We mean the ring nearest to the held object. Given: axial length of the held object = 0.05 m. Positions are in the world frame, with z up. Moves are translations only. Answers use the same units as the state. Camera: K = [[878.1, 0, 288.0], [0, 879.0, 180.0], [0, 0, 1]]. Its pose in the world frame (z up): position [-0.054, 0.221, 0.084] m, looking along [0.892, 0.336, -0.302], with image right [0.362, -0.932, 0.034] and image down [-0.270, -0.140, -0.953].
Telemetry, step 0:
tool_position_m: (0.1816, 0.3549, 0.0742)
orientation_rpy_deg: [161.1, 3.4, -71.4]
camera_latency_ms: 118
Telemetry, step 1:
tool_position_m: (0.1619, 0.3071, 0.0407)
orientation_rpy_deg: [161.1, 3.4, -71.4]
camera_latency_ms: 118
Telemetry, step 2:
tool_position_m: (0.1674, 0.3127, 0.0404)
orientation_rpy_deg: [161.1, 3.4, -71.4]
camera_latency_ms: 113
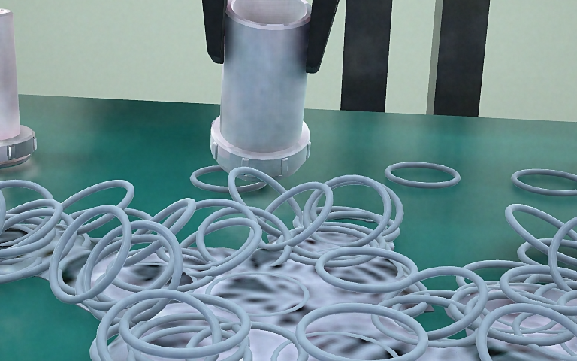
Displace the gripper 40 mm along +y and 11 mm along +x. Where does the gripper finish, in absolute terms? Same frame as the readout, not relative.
(0.1784, 0.3527, 0.0404)
